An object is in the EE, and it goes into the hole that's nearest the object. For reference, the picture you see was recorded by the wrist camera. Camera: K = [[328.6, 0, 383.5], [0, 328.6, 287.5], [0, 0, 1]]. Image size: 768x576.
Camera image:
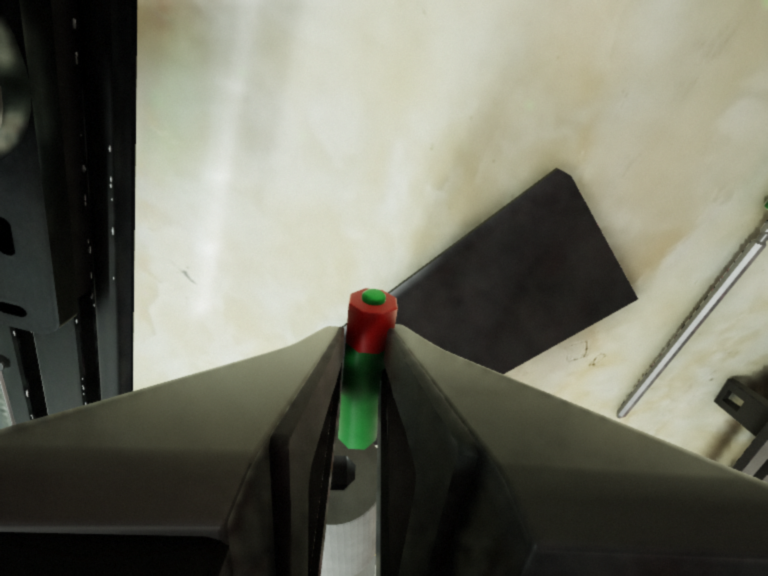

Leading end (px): [357, 433]
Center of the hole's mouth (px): [337, 472]
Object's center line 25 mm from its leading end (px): [364, 375]
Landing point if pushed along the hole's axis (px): [357, 481]
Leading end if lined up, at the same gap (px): [335, 423]
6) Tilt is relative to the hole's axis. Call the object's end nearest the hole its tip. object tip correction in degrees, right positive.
5
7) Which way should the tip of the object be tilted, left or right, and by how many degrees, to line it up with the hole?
Right, 5 degrees
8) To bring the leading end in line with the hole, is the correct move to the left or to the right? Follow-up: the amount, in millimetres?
Left, 7 mm
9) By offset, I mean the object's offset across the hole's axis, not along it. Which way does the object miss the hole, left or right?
right
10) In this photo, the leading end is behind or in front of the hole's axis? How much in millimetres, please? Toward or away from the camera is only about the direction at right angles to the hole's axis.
In front, 4 mm
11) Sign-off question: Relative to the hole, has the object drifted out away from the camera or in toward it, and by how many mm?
In toward the camera, 4 mm
